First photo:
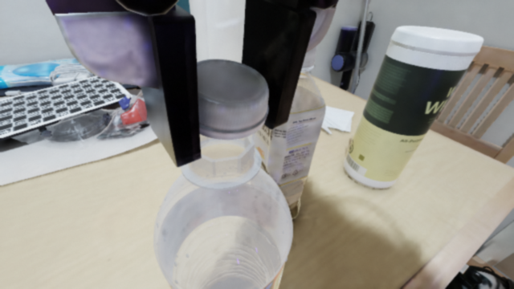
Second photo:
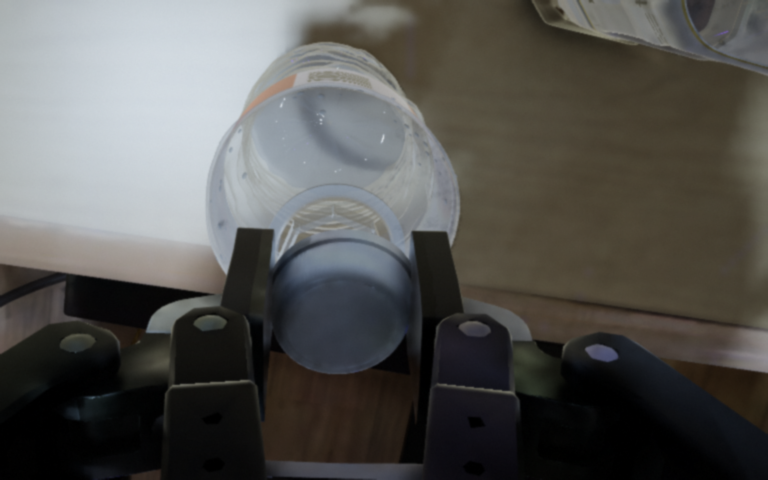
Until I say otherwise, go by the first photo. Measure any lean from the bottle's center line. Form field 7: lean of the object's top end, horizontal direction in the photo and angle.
Right, 7°
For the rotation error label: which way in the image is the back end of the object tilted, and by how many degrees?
Right, 7°
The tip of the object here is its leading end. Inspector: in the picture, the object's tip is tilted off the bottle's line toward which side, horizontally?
Left
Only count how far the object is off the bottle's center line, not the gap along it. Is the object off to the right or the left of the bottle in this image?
The right
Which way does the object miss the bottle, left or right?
right
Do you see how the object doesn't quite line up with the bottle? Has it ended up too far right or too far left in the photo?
It's ended up too far right.
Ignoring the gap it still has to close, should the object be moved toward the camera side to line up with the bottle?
Yes
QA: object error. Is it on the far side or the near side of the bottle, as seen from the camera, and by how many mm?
Far side, 0.7 mm
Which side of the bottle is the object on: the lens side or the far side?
the far side
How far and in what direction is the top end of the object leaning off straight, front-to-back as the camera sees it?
14° toward the camera
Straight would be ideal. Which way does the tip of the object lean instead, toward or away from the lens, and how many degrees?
Away from the lens, 14°
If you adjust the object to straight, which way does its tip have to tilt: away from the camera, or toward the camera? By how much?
Toward the camera, 14 degrees
